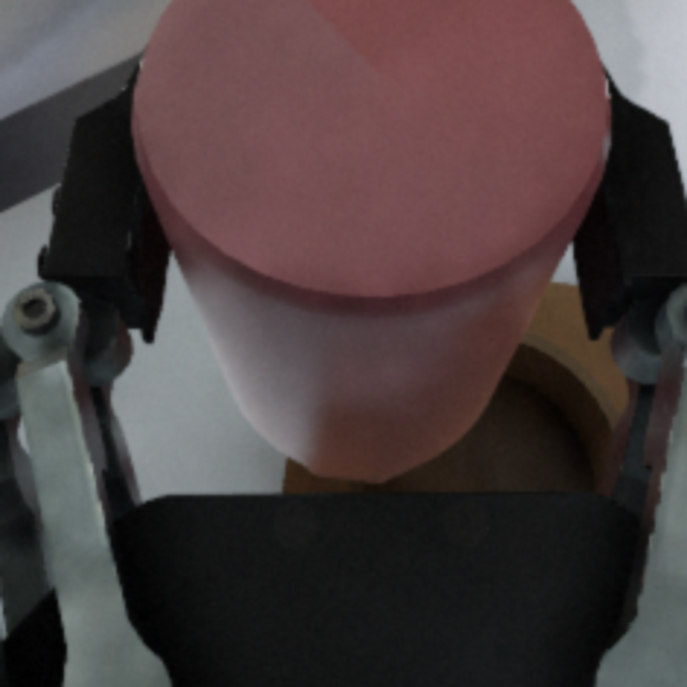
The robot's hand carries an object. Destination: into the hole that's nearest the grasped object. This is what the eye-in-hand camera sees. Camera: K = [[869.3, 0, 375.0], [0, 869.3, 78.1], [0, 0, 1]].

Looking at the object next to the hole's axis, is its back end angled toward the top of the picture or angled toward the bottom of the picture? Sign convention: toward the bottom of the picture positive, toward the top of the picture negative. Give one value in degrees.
0
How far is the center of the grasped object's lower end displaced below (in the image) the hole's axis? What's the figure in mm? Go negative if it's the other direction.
-24
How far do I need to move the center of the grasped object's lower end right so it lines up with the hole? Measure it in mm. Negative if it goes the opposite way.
+34
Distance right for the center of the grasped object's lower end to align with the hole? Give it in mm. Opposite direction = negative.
+34
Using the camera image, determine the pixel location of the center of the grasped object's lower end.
(362, 358)
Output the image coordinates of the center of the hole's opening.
(491, 466)
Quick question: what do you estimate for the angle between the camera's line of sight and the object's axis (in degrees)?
17°
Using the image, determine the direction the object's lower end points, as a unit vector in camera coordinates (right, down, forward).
[-0.02, 0.57, 0.82]
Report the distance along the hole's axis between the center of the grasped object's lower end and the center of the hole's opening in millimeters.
Hard to tell from nearly end-on: roughly 0 to 26 mm. A side view would help.
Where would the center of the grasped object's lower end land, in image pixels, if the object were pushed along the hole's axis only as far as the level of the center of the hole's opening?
(362, 373)
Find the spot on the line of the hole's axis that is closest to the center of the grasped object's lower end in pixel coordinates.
(498, 455)
